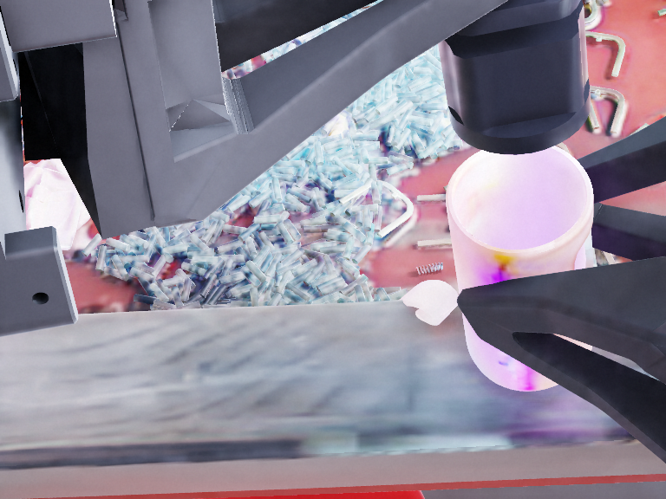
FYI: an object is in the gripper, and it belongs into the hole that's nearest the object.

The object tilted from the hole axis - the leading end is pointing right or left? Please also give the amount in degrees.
right, 2°
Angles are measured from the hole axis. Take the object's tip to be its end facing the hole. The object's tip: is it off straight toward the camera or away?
Toward, by 10°.
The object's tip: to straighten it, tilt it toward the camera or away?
Away, by 10°.
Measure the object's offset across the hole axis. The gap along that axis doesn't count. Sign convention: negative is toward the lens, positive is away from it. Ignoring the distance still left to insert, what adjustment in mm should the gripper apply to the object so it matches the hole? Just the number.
0.8
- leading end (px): (520, 111)
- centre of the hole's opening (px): (518, 194)
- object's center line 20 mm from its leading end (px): (510, 28)
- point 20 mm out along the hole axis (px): (514, 134)
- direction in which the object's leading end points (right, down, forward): [0.18, 0.71, 0.68]
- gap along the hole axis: 27.6 mm
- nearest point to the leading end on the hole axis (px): (512, 109)
